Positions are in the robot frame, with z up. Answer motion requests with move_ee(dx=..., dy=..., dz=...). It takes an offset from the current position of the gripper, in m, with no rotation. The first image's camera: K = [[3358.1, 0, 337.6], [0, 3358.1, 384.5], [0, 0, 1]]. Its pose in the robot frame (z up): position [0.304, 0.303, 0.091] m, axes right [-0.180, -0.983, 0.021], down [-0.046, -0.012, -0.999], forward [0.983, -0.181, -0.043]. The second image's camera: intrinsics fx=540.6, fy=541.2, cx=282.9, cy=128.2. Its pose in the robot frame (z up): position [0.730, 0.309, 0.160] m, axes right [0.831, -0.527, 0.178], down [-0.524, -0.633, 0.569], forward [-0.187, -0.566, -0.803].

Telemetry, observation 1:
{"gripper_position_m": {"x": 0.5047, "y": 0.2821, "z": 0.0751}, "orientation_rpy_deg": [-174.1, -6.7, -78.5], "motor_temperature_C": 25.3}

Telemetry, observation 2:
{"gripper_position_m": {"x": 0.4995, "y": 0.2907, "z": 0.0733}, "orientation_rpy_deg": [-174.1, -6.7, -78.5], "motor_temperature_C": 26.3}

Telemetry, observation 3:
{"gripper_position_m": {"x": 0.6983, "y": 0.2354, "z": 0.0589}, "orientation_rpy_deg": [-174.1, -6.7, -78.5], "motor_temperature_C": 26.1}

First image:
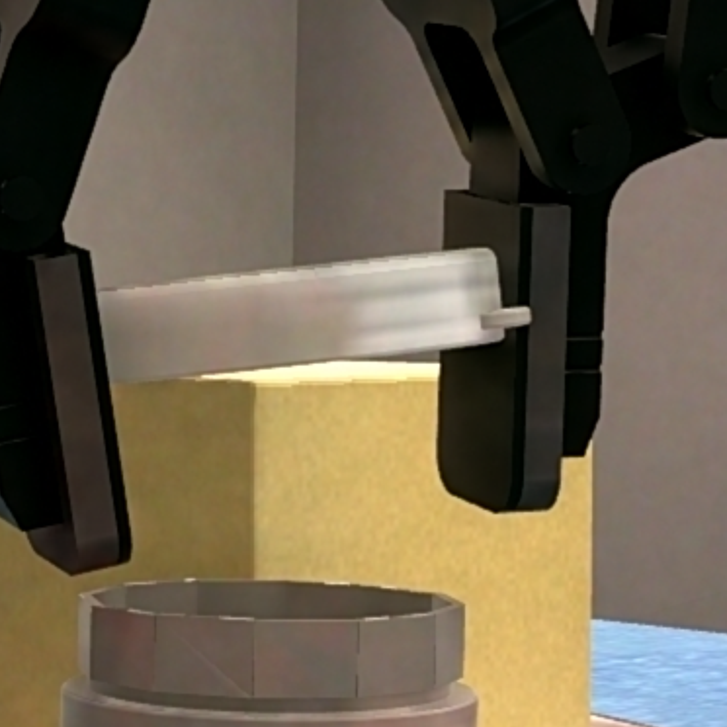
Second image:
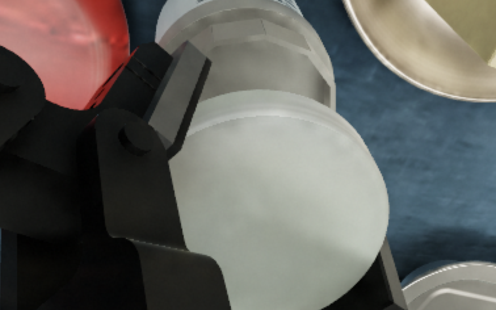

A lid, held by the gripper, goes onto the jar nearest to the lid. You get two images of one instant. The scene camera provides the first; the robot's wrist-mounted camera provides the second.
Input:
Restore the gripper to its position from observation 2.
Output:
move_ee(dx=-0.1988, dy=0.0553, dz=0.0144)
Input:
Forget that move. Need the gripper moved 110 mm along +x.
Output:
move_ee(dx=0.1100, dy=0.0000, dz=0.0000)
